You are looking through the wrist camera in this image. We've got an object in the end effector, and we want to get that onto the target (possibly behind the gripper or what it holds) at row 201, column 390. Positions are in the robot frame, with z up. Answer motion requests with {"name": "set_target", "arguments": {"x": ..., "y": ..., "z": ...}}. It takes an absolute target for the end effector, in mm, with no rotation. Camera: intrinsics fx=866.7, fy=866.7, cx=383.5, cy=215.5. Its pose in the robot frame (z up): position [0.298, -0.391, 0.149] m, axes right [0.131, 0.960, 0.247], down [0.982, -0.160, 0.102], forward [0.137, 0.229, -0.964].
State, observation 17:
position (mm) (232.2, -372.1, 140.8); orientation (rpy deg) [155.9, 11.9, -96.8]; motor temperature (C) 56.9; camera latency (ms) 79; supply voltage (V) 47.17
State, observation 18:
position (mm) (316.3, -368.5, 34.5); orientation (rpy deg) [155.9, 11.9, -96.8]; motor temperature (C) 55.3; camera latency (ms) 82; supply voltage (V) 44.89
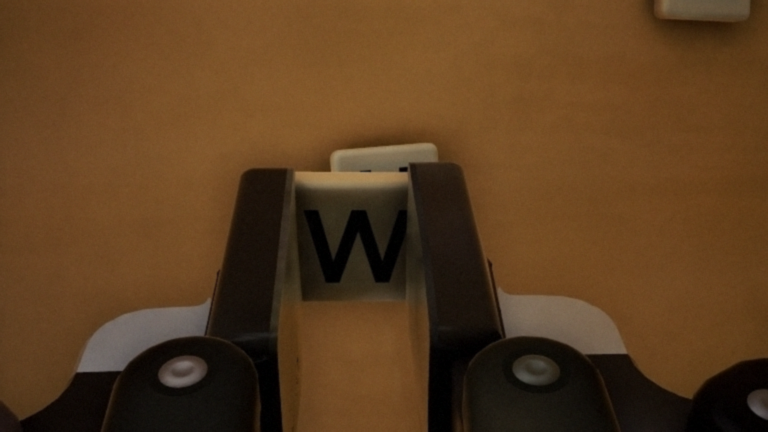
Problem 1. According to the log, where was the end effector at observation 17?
(232.2, -372.1, 140.8)

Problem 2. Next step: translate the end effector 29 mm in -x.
{"name": "set_target", "arguments": {"x": 287.3, "y": -368.5, "z": 34.5}}

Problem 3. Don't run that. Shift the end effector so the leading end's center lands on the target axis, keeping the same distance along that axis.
{"name": "set_target", "arguments": {"x": 316.6, "y": -355.9, "z": 34.5}}
